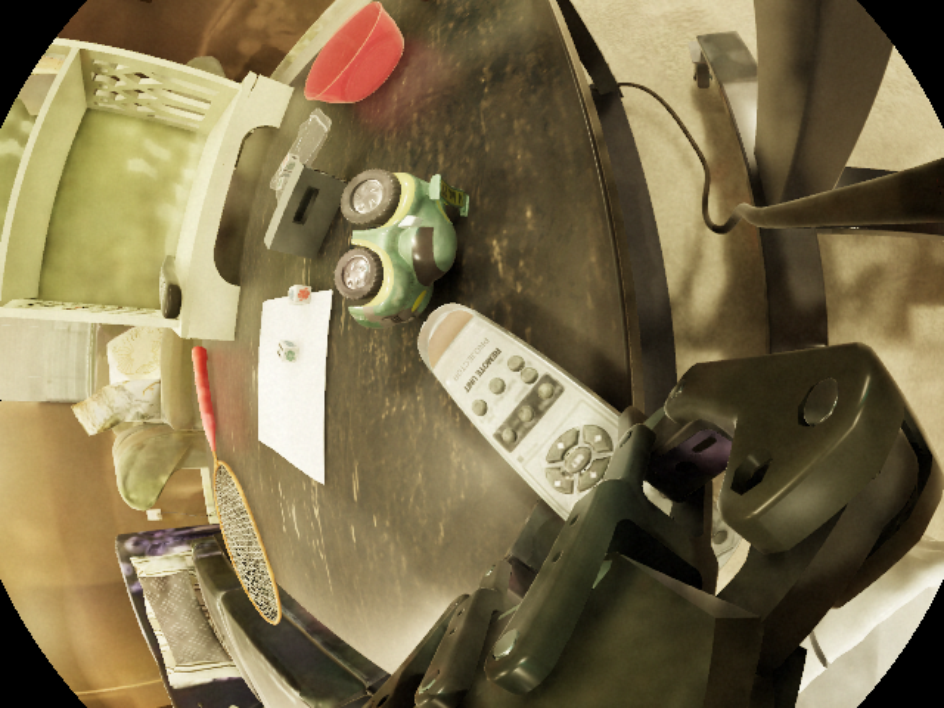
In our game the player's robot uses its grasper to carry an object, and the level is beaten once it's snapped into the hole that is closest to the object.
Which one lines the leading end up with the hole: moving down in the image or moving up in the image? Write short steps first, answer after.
Leading end at [431, 321], hole at [305, 205]
Gap along the axis ≈ 183.7 mm
Pushed straight in, it lands at [308, 208]
Its miss has a component of 3.6 px down in the image
Scale that way ≈ 1.06 px/mm
Offset = 3.6 / 1.06 = 3.4 mm
Answer: Up
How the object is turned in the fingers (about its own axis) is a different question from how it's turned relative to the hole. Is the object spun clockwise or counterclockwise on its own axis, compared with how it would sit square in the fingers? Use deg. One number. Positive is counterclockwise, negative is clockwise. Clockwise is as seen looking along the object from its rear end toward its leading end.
-8
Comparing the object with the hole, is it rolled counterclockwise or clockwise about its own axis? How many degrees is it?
7 degrees clockwise
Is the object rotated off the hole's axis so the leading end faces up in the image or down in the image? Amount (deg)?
7 degrees up
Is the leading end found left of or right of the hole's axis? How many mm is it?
1.4 mm right
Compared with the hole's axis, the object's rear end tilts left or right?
Right
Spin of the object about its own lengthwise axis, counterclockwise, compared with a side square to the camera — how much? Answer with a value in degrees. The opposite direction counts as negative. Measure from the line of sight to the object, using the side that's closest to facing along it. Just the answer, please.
13
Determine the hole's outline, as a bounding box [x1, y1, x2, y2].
[291, 185, 320, 225]
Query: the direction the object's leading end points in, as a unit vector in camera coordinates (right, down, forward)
[-0.70, -0.61, 0.37]
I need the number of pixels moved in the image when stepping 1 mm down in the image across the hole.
1.1
